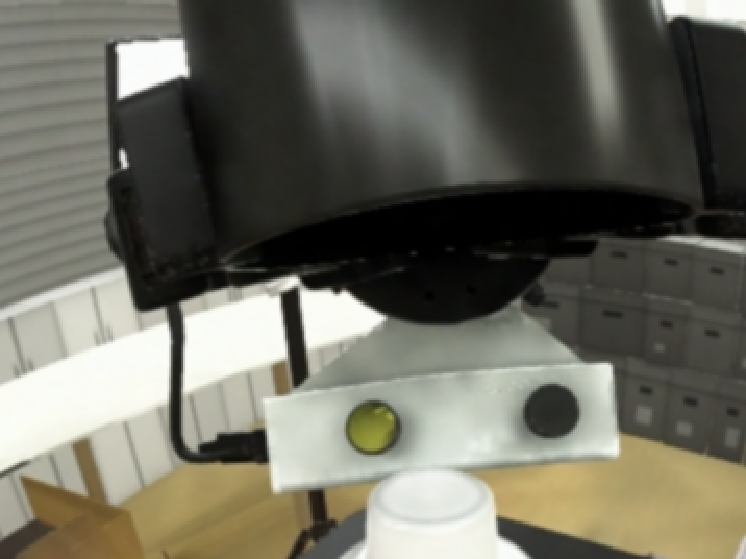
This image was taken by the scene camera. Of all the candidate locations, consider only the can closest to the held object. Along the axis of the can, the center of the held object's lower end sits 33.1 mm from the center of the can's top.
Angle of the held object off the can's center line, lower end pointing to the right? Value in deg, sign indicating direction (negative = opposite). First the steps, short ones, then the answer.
Lower end at [460, 230]
20 mm back along its center line: [431, 68]
If it were straight, that would be at [449, 58]
The difference has a component of 18.1 px to the left
At about 9.38 px/mm, that's 18.1 / 9.38 = 1.9 mm
Its tail end leans asin(1.9 / 20) = 5° that way, so its lower end points to the right
=> +5
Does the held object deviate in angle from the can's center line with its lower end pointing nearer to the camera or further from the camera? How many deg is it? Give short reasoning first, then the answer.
If it were straight, the held object would be seen about 85° from end-on
It's seen about 96° from end-on
Its tail end leans 96 - 85 = 11° further from the camera, so its lower end points nearer to the camera
=> nearer, 11 deg
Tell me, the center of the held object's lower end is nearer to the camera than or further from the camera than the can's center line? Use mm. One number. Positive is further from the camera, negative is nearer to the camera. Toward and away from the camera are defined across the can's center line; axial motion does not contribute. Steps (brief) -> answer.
Lower end at [460, 230], can at [430, 493]
Gap along the axis ≈ 33.1 mm
Pushed straight on, it lands at [466, 489]
Its miss has a component of 3.7 px further from the camera
Scale that way ≈ 3.66 px/mm
Offset = 3.7 / 3.66 = 1.0 mm
=> +1.0
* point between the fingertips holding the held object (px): [449, 114]
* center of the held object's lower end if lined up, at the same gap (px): [417, 232]
